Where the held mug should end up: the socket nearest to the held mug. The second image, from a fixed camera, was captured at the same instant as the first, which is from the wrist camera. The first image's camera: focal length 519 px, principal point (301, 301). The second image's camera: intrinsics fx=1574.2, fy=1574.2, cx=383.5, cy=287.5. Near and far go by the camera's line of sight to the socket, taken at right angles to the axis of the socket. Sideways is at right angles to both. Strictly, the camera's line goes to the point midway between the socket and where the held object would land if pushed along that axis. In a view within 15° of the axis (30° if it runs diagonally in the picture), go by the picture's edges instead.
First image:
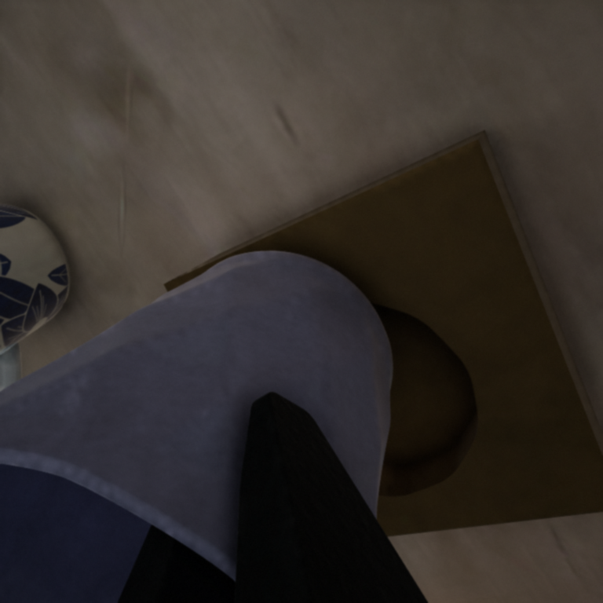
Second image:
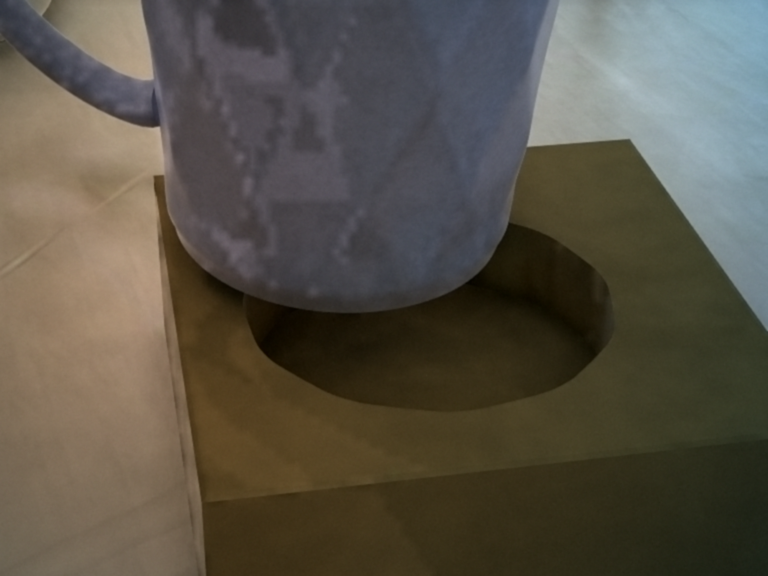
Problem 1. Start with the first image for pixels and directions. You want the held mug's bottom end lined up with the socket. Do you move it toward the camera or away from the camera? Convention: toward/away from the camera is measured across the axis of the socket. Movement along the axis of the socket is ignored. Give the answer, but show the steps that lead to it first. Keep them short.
The first image: leading end at (284, 350), socket at (360, 404)
The second image: leading end at (337, 213), socket at (429, 300)
Let g be the gap along the axis, d the offset away from the first image's camera, and s the offset to the right in the first image
s ≈ -30.2 mm
In the first image it looks -4.1 mm out along the axis: 0.57 g + 0.81 d + 0.12 s = -4.1
In the second image it looks 17.4 mm out along the axis: 0.84 g - 0.4 d - 0.36 s = 17.4
Solving: g = 5.6 mm, d = -4.5 mm
=> away
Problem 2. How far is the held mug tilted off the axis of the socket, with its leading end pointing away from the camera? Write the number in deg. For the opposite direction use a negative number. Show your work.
Leading end at (284, 350)
50 mm back along its center line: (218, 453)
If it were straight, that would be at (204, 441)
The difference has a component of 2.5 px away from the camera
At about 3.03 px/mm, that's 2.5 / 3.03 = 0.8 mm
Its rear end leans asin(0.8 / 50) = 1° that way, so its leading end points toward the camera
=> -1
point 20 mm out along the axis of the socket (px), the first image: (344, 439)
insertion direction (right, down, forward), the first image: [0.35, -0.35, 0.87]
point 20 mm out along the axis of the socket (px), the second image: (432, 212)
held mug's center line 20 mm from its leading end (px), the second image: (342, 131)
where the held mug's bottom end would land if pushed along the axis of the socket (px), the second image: (337, 237)
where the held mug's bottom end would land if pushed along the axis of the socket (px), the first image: (290, 343)
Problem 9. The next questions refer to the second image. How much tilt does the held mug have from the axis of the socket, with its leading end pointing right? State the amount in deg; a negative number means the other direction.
-3
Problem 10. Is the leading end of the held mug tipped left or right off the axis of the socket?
left
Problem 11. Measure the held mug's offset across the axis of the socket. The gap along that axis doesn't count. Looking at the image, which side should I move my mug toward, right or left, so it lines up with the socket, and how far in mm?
Right, 18.7 mm
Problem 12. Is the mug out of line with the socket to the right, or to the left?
left
